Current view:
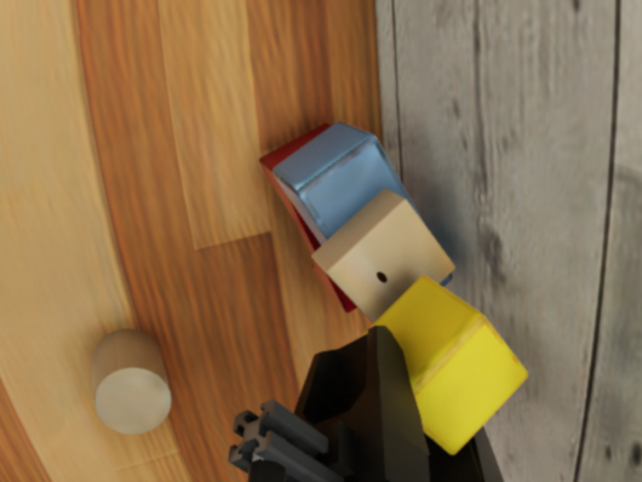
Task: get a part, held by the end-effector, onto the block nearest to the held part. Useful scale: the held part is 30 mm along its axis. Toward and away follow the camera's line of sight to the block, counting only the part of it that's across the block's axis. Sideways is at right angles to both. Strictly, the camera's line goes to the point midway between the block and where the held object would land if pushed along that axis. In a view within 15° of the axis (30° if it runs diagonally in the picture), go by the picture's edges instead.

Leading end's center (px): (410, 340)
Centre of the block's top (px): (395, 270)
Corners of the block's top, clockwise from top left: (325, 272), (406, 197), (458, 268), (386, 337)
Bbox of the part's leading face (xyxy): [343, 271, 470, 402]
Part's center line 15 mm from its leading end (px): (438, 364)
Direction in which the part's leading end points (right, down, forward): [-0.53, -0.33, 0.78]
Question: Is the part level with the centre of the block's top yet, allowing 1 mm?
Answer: No
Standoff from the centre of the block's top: 10.5 mm
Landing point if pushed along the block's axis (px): (393, 323)
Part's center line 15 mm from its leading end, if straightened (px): (437, 366)
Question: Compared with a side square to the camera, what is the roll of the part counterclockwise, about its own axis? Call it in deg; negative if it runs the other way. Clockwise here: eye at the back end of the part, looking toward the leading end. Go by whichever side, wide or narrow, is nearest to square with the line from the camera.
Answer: -4
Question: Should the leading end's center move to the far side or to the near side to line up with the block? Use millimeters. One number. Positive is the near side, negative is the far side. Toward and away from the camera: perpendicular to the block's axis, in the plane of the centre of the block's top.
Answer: 12.1
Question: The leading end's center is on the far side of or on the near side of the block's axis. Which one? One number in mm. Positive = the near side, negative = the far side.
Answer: -12.1
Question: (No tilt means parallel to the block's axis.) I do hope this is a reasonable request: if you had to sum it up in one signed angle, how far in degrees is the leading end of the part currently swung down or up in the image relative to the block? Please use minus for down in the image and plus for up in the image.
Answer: -2°
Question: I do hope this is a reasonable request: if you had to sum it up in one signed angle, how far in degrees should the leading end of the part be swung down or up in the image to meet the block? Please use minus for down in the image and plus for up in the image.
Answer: +2°
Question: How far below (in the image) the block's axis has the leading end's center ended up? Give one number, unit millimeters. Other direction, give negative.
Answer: 11.8
